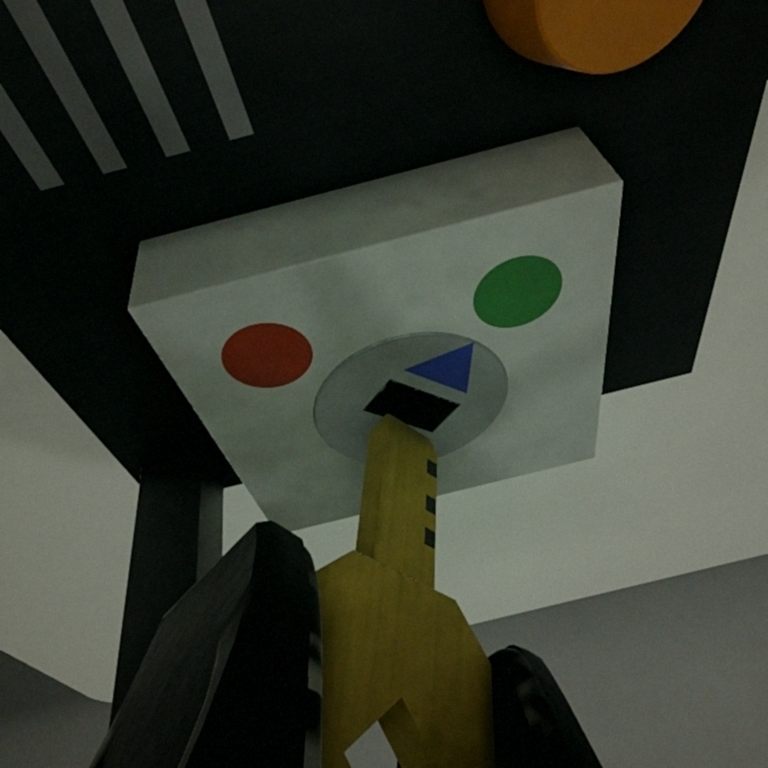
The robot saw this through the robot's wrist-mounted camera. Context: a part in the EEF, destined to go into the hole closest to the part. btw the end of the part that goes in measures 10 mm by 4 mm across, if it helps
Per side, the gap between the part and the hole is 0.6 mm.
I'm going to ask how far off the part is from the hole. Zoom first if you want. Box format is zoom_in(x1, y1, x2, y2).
zoom_in(230, 340, 590, 700)
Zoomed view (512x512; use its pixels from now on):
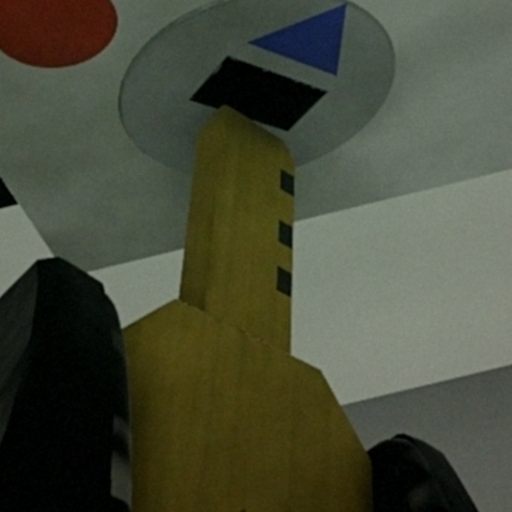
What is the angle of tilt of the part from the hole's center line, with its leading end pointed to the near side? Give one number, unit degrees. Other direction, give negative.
-4
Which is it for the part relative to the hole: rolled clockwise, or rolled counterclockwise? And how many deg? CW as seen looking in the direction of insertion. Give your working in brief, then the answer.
Across its leading end, its midline runs from [215, 105] to [280, 145]
Matched to the hole, that would run from [212, 107] to [283, 143]
So it's rolled about 6° clockwise
Answer: clockwise, 6°
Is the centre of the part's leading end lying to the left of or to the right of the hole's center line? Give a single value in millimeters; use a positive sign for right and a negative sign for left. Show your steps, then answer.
Leading end at [248, 125], hole at [259, 95]
Gap along the axis ≈ 4.4 mm
Pushed straight in, it lands at [241, 94]
Its miss has a component of 17.2 px left
Scale that way ≈ 9.42 px/mm
Offset = 17.2 / 9.42 = 1.8 mm
Answer: -1.8
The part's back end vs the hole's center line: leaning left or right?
left
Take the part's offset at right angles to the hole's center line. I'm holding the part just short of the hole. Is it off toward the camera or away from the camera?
It's off toward the camera.
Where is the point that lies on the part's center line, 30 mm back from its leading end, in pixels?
[228, 414]
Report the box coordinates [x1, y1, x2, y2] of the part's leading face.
[205, 97, 290, 152]
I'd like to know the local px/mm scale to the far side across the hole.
6.0
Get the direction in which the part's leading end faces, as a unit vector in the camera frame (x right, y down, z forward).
[0.08, -0.71, 0.70]
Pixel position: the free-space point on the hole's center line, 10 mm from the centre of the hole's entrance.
[278, 170]
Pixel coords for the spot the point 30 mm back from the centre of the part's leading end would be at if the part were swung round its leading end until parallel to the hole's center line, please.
[315, 414]
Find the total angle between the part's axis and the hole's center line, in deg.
13°
